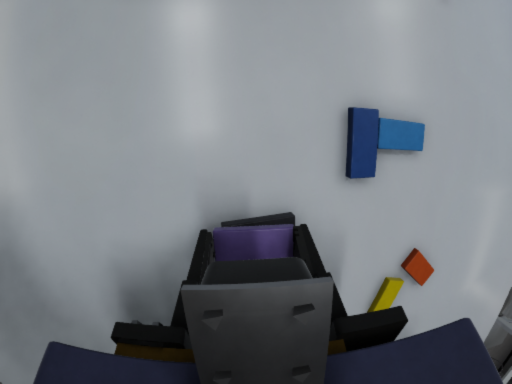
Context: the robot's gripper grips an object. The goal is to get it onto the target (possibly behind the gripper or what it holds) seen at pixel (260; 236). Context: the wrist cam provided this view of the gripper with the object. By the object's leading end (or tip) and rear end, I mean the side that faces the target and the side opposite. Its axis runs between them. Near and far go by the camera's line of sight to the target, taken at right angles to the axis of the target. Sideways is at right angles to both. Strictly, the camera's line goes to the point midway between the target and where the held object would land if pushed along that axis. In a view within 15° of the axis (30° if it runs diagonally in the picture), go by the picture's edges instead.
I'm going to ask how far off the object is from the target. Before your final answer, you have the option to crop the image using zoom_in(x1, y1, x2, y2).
zoom_in(160, 160, 310, 310)
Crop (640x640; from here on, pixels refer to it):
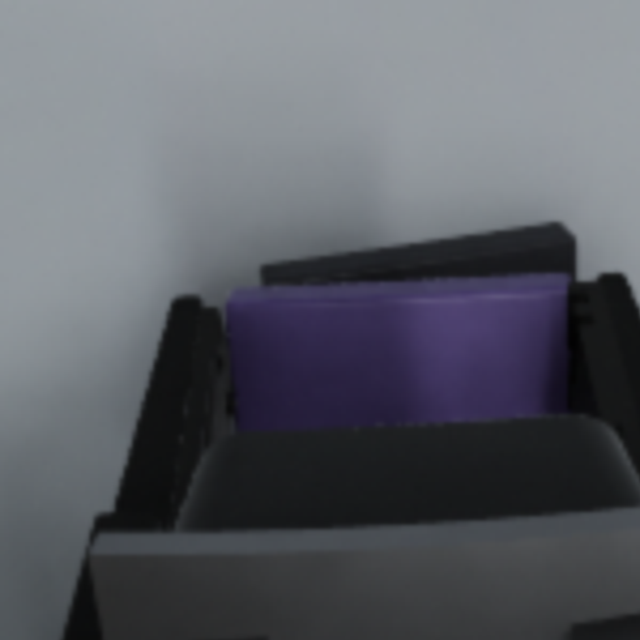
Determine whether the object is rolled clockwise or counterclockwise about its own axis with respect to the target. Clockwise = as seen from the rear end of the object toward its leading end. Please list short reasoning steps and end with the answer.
Across its leading end, its midline runs from (236, 357) to (568, 342)
Matched to the target, that would run from (236, 364) to (568, 335)
So it's rolled about 3° clockwise
Answer: clockwise
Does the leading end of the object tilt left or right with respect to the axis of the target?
right
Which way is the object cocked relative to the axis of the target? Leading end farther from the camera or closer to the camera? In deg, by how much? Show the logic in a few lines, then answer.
Leading end at (402, 351)
10 mm back along its center line: (404, 382)
If it were straight, that would be at (419, 388)
The difference has a component of 11.0 px closer to the camera
At about 7.09 px/mm, that's 11.0 / 7.09 = 1.6 mm
Its rear end leans asin(1.6 / 10) = 9° that way, so its leading end points farther from the camera
Answer: 9° farther
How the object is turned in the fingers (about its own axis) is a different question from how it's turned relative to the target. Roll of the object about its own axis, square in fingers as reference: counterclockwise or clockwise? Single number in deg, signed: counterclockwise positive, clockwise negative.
-1
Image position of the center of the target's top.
(428, 325)
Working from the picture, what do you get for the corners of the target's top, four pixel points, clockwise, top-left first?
(259, 281), (579, 233), (581, 363), (278, 414)
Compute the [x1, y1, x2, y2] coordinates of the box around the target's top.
[259, 233, 581, 414]
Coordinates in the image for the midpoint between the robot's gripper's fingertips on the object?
(401, 339)
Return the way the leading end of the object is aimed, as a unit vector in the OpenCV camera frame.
[-0.03, -0.19, 0.98]
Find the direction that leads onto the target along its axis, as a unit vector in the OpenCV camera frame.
[-0.21, -0.27, 0.94]
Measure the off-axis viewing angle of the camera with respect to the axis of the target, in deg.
29
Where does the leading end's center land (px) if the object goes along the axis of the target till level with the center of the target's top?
(392, 327)
